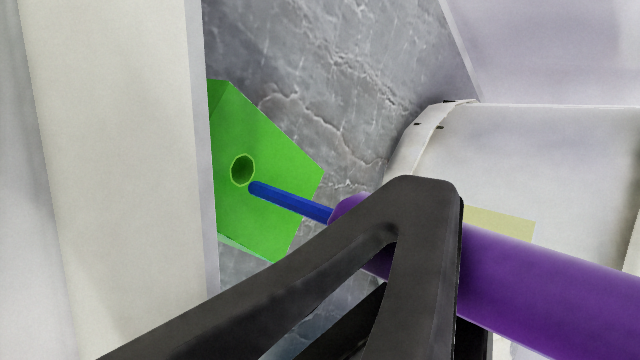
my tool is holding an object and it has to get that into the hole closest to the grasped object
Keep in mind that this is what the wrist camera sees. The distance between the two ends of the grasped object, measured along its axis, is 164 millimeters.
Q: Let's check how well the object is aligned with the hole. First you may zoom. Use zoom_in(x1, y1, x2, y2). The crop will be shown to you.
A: zoom_in(200, 140, 330, 270)
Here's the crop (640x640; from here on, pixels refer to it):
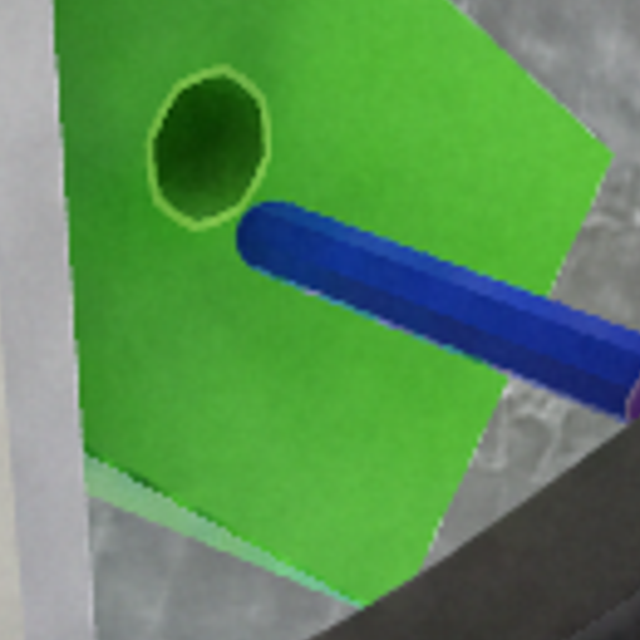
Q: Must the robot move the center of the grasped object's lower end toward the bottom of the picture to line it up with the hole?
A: no
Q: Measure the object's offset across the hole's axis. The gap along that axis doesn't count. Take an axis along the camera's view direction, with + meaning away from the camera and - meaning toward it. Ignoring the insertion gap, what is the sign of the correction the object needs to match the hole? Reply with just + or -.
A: -
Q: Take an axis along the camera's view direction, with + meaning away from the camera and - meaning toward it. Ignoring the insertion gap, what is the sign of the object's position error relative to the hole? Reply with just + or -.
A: +
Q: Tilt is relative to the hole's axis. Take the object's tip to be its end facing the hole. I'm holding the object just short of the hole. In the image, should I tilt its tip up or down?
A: Down
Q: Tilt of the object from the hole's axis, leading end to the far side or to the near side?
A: far side
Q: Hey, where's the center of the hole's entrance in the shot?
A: [210, 148]
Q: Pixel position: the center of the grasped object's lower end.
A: [251, 229]
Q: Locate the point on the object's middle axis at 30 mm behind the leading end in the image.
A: [541, 342]
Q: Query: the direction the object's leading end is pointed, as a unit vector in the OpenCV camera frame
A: [-0.66, -0.21, 0.72]
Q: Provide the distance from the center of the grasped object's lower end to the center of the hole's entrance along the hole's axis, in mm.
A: 2 mm
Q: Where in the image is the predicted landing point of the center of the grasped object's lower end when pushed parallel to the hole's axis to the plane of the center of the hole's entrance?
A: [228, 222]
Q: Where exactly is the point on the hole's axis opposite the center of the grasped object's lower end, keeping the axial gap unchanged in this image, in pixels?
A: [234, 154]
